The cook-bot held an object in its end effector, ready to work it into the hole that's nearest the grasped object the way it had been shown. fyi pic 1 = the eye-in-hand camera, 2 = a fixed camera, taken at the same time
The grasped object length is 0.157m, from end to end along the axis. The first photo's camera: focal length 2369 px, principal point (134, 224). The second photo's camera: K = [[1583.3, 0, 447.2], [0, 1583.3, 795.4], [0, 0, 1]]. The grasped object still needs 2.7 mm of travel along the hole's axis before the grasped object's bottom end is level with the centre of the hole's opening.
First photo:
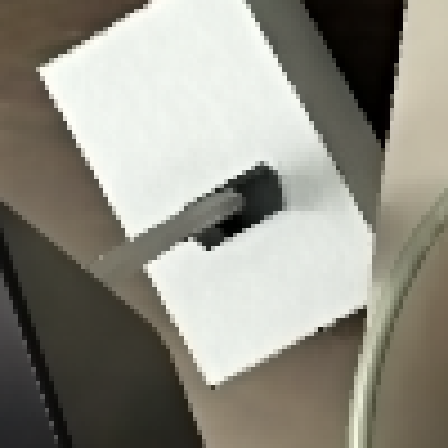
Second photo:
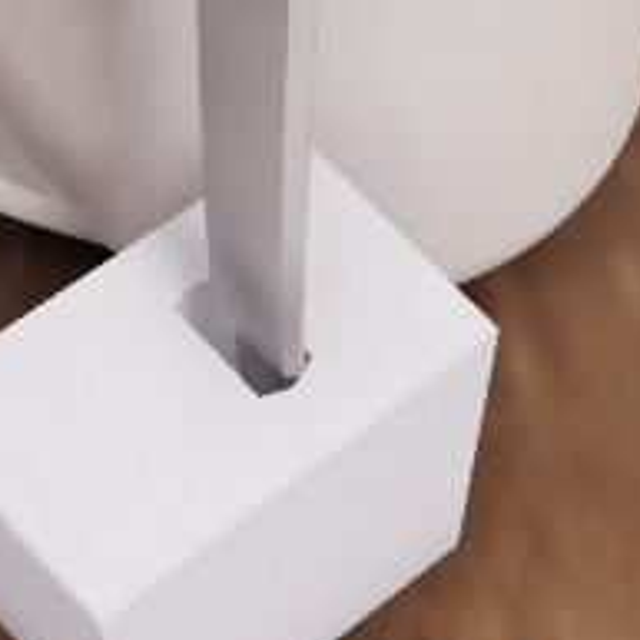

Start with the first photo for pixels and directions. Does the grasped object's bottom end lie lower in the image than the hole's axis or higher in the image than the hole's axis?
lower
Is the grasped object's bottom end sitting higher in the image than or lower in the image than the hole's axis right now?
lower
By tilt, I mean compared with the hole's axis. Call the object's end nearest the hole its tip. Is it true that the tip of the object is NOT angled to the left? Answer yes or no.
no
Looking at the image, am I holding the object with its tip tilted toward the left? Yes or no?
Yes
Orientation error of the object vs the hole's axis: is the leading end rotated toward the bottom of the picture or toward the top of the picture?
up
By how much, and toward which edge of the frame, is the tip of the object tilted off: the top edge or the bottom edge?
3° toward the top edge
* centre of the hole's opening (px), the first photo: (234, 207)
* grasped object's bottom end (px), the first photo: (207, 216)
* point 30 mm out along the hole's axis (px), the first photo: (175, 222)
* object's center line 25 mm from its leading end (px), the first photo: (165, 241)
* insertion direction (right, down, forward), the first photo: [0.24, -0.06, 0.97]
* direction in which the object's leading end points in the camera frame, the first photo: [0.20, -0.11, 0.97]
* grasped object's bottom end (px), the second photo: (260, 339)
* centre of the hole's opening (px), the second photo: (244, 334)
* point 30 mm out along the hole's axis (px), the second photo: (227, 61)
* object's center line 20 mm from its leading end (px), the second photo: (264, 158)
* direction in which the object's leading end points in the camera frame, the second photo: [-0.12, 0.36, 0.92]
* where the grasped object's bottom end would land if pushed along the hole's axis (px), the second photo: (261, 358)
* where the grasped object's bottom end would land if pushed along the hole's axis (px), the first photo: (212, 214)
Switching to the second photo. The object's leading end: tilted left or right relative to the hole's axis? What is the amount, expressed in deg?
left, 3°
